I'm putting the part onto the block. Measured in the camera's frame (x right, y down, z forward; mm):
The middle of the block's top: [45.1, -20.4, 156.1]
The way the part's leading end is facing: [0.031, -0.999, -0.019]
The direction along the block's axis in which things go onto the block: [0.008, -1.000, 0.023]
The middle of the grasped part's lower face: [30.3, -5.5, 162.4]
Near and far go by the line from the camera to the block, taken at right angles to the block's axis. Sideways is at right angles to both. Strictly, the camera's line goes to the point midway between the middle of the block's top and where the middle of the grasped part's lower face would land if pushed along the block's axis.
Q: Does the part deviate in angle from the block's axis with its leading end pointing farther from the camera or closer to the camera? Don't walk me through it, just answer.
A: Closer
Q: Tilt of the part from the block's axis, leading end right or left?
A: Right
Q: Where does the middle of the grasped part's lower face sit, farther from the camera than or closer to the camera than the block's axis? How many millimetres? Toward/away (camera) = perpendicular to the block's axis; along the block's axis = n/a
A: Farther, 3 mm
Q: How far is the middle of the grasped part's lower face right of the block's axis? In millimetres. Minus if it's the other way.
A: -16
